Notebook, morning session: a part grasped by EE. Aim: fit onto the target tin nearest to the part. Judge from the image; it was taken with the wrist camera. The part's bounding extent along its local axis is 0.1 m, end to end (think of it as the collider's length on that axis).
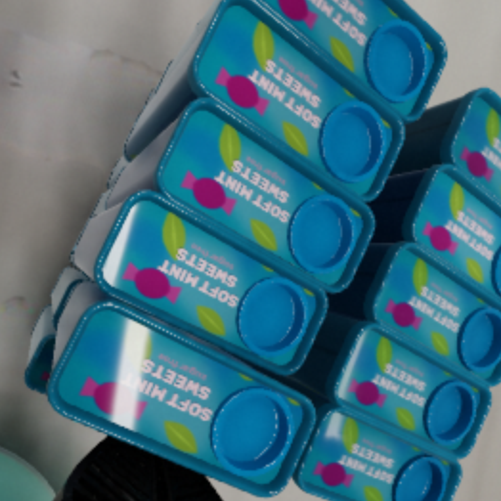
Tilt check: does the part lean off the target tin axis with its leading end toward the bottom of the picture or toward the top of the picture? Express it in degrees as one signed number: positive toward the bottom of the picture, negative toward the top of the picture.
3
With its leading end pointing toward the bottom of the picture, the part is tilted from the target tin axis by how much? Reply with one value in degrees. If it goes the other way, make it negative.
3
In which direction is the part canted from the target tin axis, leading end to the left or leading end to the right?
right
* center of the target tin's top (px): (123, 329)
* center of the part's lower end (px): (131, 333)
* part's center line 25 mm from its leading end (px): (140, 344)
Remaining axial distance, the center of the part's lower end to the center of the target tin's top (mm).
Hard to tell at this size: about 5 to 27 mm. A closer look would settle it.
